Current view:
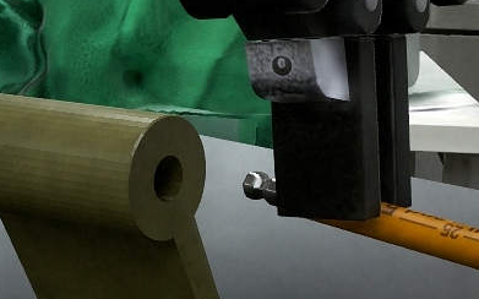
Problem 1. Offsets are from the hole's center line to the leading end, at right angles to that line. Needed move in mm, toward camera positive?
-3 mm
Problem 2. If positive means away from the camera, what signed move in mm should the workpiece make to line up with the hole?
+3 mm
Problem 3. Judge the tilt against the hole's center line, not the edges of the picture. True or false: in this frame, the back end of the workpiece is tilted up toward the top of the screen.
False
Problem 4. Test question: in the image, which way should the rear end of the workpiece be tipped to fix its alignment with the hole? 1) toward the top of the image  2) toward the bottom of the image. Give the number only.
1
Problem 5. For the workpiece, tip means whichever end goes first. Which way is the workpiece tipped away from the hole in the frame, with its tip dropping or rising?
rising
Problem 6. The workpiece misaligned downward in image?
No
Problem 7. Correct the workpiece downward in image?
Yes
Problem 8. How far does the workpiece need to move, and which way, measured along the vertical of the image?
2 mm toward the bottom
